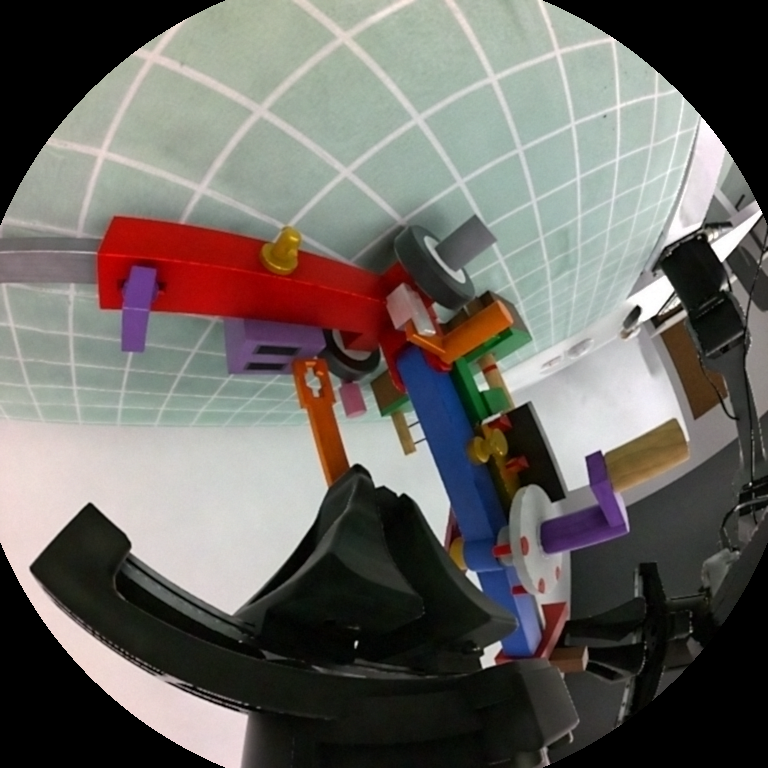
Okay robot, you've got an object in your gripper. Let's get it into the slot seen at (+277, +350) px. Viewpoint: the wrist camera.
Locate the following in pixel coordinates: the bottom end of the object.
[308, 360]
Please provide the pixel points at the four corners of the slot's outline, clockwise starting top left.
[260, 345], [298, 347], [292, 355], [255, 353]
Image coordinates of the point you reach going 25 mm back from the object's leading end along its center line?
[319, 405]
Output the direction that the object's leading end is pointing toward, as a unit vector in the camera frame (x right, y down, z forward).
[-0.31, -0.90, 0.31]
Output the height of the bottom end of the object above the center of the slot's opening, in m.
0.003
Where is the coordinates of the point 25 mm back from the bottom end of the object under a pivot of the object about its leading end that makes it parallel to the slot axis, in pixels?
[319, 405]
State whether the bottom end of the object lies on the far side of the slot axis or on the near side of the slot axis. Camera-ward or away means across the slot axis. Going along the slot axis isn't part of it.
far side
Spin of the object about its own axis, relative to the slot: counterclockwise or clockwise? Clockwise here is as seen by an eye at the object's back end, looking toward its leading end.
counterclockwise
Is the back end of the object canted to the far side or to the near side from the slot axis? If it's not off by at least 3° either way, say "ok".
ok
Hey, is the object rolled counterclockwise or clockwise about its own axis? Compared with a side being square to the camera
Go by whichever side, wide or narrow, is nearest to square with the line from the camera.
clockwise
